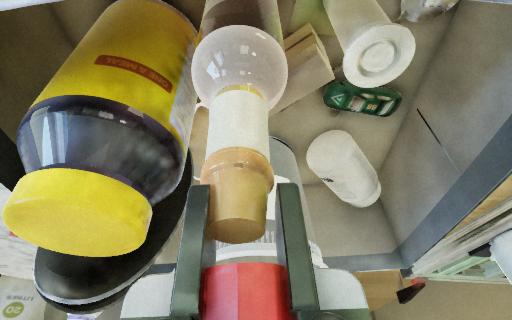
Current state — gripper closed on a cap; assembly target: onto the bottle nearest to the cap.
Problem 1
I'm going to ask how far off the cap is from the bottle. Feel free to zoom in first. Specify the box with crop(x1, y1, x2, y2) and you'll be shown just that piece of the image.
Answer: crop(160, 180, 300, 320)
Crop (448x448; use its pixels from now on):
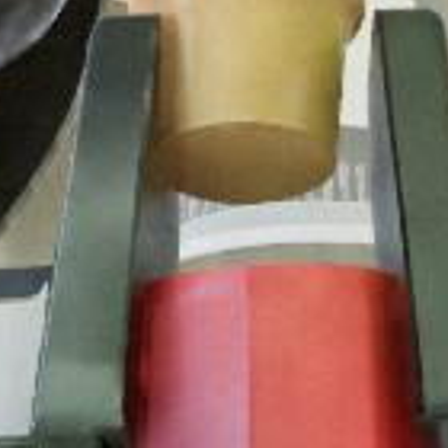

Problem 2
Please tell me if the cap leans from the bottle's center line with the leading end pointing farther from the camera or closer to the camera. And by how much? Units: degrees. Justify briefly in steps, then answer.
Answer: If it were straight, the cap would be seen about 71° from end-on
It's seen about 80° from end-on
Its rear end leans 80 - 71 = 9° farther from the camera, so its leading end points closer to the camera
Final answer: closer, 9°
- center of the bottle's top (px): (244, 167)
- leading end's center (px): (273, 288)
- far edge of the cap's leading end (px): (271, 309)
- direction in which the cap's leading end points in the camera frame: [-0.03, -0.86, 0.51]
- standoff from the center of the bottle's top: 11.6 mm
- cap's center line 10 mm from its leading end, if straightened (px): (273, 411)
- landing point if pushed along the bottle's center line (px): (274, 168)
